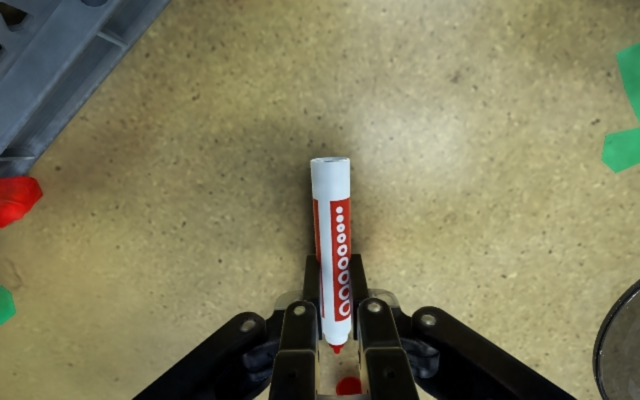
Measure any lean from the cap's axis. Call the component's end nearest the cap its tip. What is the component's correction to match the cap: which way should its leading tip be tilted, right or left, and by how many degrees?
Right, 8 degrees
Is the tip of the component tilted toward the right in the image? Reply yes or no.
no
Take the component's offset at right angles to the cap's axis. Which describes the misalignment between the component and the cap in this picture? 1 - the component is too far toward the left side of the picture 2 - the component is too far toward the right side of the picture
1
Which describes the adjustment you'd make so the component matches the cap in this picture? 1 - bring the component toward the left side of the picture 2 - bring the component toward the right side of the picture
2
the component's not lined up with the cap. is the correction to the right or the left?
to the right
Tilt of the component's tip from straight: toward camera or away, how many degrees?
Away, 5°
